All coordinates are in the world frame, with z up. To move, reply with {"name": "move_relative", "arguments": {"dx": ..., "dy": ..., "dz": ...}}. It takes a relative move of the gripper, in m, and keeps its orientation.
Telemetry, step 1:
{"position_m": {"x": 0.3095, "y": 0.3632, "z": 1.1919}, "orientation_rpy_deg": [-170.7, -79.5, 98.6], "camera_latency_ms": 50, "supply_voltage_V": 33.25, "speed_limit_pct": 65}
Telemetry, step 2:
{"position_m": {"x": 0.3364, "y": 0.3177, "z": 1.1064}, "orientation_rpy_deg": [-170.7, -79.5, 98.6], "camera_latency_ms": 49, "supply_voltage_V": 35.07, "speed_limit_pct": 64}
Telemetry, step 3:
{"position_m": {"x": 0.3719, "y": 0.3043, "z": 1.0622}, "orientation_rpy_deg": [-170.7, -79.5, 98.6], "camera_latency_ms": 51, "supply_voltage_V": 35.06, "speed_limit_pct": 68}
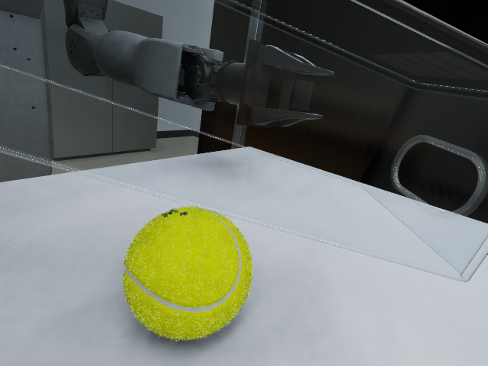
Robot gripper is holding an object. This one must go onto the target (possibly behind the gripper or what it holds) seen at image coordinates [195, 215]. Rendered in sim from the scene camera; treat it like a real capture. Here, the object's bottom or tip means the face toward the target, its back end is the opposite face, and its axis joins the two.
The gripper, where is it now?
{"x": 0.3719, "y": 0.3043, "z": 1.0622}
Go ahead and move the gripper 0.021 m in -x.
{"name": "move_relative", "arguments": {"dx": -0.0210, "dy": 0.0000, "dz": 0.0000}}
